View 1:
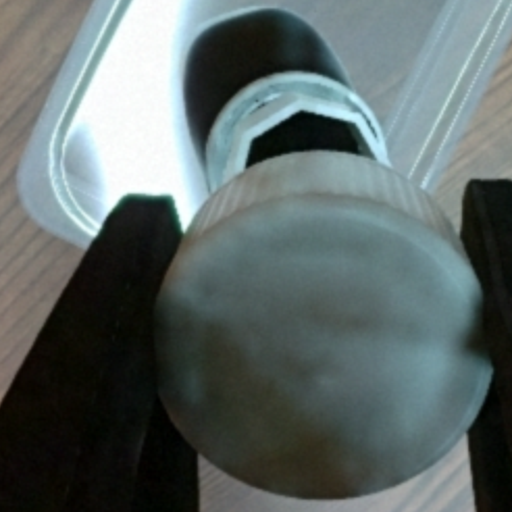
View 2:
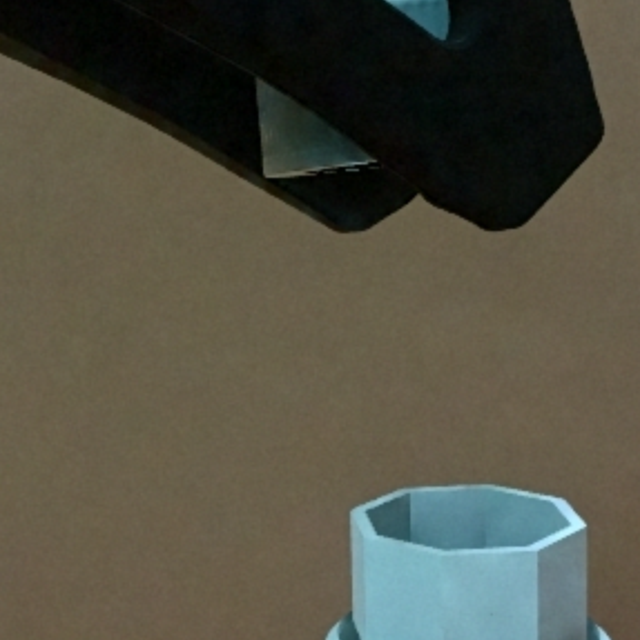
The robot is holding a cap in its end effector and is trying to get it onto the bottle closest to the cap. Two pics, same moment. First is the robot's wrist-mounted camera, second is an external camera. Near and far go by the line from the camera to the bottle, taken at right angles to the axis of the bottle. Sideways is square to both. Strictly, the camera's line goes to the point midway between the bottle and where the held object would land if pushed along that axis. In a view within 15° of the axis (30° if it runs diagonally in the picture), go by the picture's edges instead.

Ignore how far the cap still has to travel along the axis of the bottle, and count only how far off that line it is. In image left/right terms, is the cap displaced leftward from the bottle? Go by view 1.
Yes
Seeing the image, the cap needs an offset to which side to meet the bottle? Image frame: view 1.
The right
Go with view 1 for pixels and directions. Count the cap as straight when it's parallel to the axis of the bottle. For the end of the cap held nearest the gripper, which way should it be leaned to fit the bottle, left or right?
right
